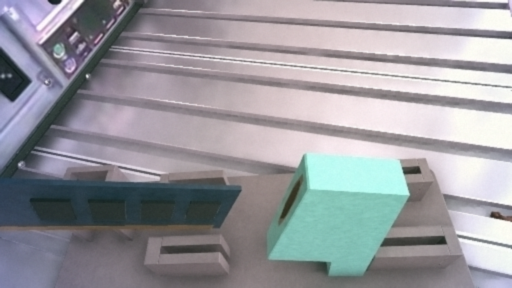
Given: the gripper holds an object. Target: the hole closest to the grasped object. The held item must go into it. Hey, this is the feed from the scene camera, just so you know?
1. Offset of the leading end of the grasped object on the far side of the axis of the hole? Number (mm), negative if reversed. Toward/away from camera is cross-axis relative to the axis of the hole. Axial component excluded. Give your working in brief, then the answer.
Leading end at [229, 209], hole at [289, 203]
Gap along the axis ≈ 20.4 mm
Pushed straight in, it lands at [293, 212]
Its miss has a component of 4.6 px towards the camera
Scale that way ≈ 0.69 px/mm
Offset = 4.6 / 0.69 = 6.7 mm
Answer: -6.7

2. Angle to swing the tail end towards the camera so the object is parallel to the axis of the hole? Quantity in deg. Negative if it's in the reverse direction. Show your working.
If it were straight, the object would be seen about 87° from end-on
It's seen about 77° from end-on
Its tail end leans 87 - 77 = 10° towards the camera, so its leading end points away from the camera
Answer: -10

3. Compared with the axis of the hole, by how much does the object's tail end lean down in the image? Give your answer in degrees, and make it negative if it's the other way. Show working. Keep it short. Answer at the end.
Leading end at [229, 209]
50 mm back along its center line: [47, 208]
If it were straight, that would be at [61, 200]
The difference has a component of 8.1 px down in the image
At about 3.64 px/mm, that's 8.1 / 3.64 = 2.2 mm
Its tail end leans asin(2.2 / 50) = 3° that way, so its leading end points up in the image
Answer: 3

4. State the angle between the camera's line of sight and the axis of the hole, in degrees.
77°

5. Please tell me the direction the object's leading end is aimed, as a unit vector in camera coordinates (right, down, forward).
[0.95, 0.06, 0.30]

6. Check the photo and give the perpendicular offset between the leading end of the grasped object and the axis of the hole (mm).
7.2 mm
